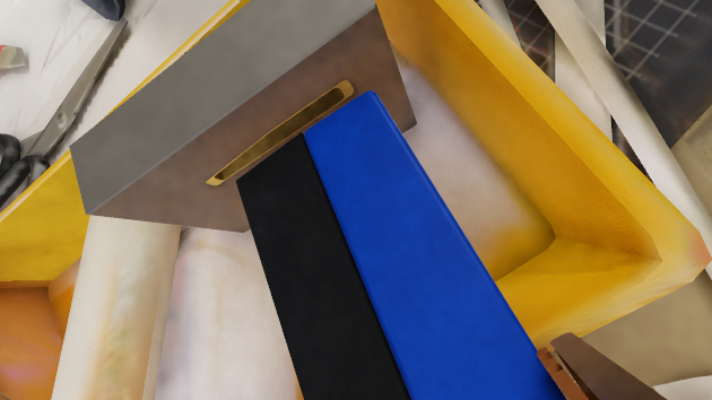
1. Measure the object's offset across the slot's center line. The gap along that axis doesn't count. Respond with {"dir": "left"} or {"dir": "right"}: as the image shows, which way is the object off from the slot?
{"dir": "right"}
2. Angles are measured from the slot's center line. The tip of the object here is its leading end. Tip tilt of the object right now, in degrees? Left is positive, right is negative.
-3°
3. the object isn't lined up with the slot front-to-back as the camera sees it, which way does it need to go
back, away from the camera
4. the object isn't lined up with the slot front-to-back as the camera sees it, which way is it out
forward, toward the camera
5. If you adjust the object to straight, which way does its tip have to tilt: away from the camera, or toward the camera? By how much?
Toward the camera, 9 degrees
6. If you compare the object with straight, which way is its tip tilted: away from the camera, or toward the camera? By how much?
Away from the camera, 9 degrees
